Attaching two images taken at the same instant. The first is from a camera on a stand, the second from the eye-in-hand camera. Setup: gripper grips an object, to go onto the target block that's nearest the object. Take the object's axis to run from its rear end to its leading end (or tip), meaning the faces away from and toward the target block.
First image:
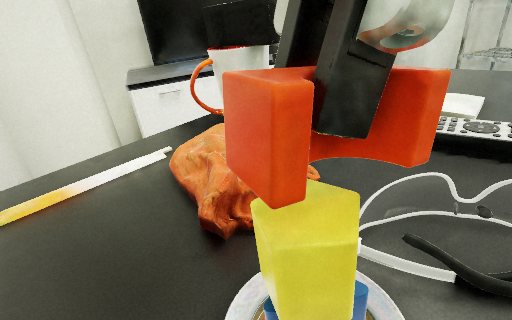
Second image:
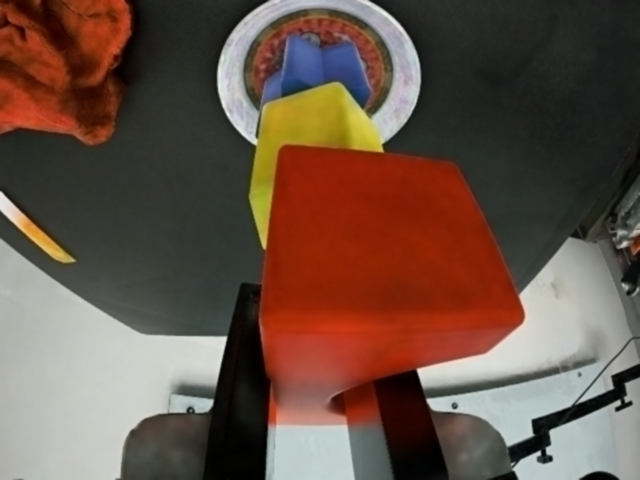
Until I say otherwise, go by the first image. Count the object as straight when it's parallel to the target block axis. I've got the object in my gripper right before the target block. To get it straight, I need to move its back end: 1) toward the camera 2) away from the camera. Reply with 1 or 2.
1

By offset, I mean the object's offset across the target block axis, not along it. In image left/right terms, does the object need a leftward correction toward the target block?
Yes

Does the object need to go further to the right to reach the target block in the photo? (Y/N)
N

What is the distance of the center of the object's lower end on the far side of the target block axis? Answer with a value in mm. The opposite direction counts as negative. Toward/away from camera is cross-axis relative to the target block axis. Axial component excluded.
+2.0

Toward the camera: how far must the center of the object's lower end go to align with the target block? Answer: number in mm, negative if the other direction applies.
+2.0

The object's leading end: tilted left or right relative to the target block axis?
left
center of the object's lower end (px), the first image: (328, 165)
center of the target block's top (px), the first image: (306, 208)
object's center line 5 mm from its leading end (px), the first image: (330, 150)
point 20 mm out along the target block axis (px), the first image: (304, 158)
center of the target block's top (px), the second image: (323, 225)
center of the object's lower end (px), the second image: (343, 266)
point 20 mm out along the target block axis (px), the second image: (325, 295)
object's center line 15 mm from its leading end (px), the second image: (348, 328)
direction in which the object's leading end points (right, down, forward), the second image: [-0.02, -0.75, 0.66]
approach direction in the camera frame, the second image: [-0.02, -0.84, 0.55]
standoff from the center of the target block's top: 16.1 mm
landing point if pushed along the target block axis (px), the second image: (339, 208)
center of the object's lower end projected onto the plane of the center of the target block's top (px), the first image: (328, 205)

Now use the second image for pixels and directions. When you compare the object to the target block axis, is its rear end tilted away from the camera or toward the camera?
toward

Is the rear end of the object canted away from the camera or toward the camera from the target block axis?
toward

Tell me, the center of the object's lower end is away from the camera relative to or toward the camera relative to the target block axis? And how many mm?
toward, 6.5 mm

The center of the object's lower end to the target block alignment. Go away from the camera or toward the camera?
away
